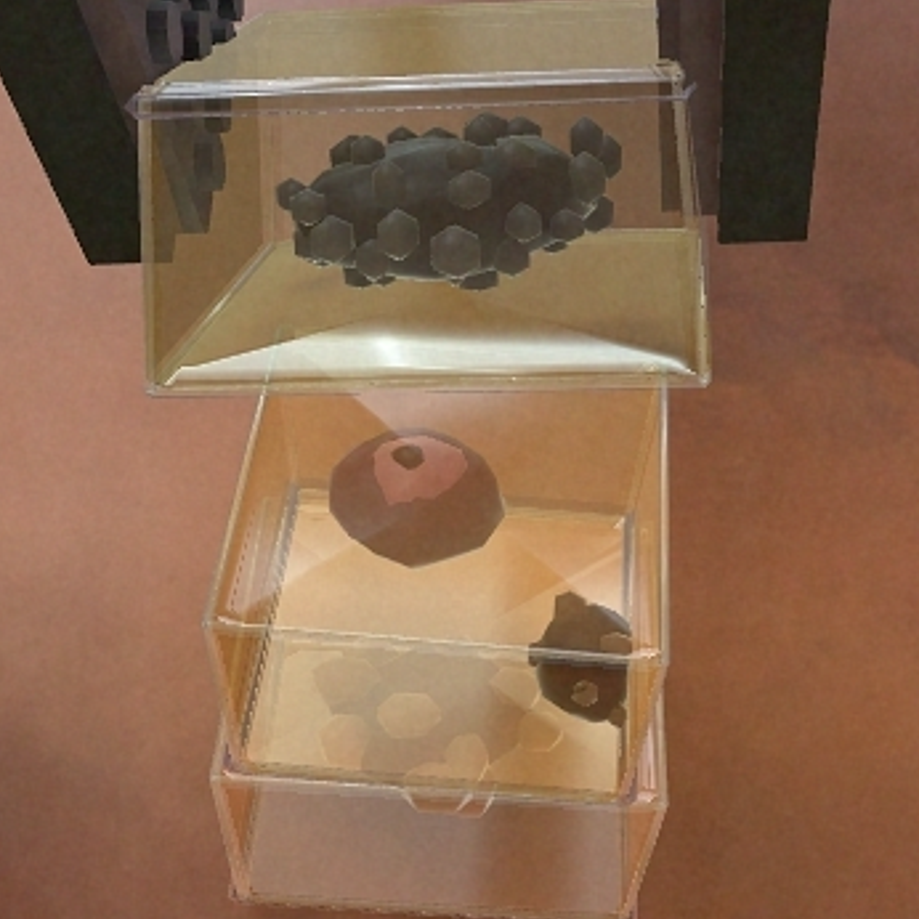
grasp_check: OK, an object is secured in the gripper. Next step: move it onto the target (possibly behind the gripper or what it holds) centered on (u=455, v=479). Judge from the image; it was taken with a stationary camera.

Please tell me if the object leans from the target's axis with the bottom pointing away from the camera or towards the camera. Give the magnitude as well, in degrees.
Towards, 21°
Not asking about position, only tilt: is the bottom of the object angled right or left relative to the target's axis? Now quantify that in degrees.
Right, 6°
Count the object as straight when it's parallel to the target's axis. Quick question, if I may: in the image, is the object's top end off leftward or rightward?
It is off 6° leftward.
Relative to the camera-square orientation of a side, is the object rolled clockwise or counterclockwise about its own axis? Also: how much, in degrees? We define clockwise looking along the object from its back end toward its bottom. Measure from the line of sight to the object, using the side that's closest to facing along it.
Clockwise, 8°
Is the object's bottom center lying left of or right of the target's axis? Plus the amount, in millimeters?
Left, 0.4 mm
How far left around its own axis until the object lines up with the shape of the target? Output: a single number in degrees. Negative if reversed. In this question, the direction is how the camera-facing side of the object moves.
-2
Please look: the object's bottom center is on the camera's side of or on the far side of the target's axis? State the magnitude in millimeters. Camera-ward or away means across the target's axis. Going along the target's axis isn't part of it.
Camera's side, 6.8 mm
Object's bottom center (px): (457, 310)
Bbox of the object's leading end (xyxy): [141, 239, 712, 400]
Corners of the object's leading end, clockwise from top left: (267, 251), (707, 239), (712, 390), (141, 400)
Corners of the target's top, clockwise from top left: (273, 321), (671, 354), (673, 669), (195, 628)
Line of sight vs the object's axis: 74°
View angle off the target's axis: 49°
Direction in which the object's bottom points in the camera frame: [0.05, 0.93, 0.37]
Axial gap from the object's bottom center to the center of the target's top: 19.2 mm
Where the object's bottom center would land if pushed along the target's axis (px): (446, 547)
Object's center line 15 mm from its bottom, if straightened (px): (469, 83)
